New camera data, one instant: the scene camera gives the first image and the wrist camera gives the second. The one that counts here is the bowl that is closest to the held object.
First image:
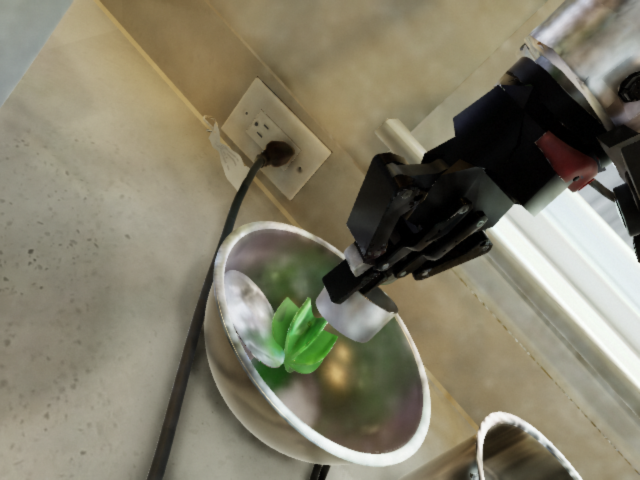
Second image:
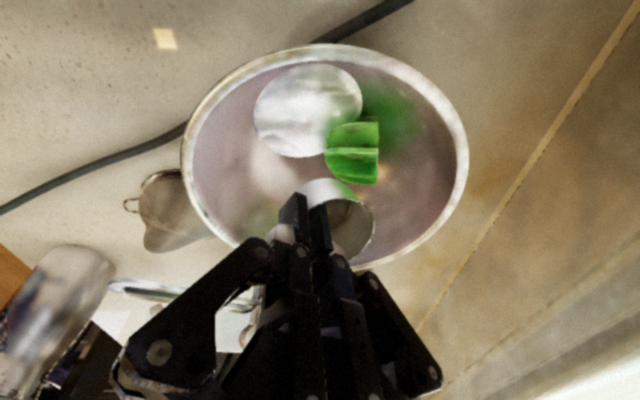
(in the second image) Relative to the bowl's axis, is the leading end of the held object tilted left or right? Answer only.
Left

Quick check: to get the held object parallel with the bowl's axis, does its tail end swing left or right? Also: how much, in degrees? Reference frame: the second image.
Left, 14°

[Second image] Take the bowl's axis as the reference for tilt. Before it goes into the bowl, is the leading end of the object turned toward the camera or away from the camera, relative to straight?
away

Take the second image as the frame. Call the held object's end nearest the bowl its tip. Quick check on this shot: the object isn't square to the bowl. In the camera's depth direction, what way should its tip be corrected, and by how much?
Toward the camera, 10°

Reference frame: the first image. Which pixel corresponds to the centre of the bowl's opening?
[334, 325]

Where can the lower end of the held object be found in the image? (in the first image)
[341, 321]

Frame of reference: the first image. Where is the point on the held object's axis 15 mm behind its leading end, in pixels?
[353, 305]

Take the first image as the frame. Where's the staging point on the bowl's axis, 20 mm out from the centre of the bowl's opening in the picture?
[352, 310]

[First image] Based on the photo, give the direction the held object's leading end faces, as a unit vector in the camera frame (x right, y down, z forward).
[-0.59, 0.79, 0.20]

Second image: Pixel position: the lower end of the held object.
[321, 206]

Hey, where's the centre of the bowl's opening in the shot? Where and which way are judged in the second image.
[324, 198]

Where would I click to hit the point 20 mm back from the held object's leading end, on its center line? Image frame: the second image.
[328, 223]

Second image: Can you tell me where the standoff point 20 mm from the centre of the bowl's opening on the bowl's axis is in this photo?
[324, 218]

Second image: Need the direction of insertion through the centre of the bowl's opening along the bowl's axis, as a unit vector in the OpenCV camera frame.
[0.00, -0.67, 0.74]

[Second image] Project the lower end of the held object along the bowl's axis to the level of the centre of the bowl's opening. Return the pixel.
[321, 198]

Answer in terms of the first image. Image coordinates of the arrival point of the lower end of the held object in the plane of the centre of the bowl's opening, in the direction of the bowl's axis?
[333, 327]

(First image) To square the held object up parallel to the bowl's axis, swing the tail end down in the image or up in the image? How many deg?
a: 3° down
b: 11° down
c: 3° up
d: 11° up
b

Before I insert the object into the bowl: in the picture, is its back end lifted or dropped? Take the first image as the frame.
Lifted
